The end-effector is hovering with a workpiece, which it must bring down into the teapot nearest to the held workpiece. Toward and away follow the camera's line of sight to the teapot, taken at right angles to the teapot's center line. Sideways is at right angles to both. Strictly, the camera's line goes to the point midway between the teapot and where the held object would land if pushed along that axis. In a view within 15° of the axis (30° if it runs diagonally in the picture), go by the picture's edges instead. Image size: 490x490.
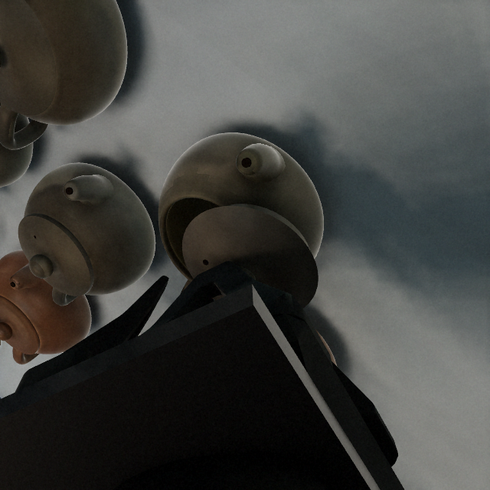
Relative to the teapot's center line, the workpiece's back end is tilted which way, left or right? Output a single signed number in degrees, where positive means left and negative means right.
-10
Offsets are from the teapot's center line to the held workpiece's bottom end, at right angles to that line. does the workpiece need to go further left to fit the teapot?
yes
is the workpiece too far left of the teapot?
no
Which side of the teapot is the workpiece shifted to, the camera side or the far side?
The camera side, 24.0 mm.
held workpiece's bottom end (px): [255, 252]
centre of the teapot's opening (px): [208, 248]
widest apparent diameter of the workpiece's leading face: 118 px
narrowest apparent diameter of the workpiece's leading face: 85 px
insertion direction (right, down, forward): [0.50, -0.52, 0.69]
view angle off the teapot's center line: 49 deg
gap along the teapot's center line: 5.9 mm
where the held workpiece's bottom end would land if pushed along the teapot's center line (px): [262, 244]
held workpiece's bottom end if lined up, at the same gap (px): [200, 255]
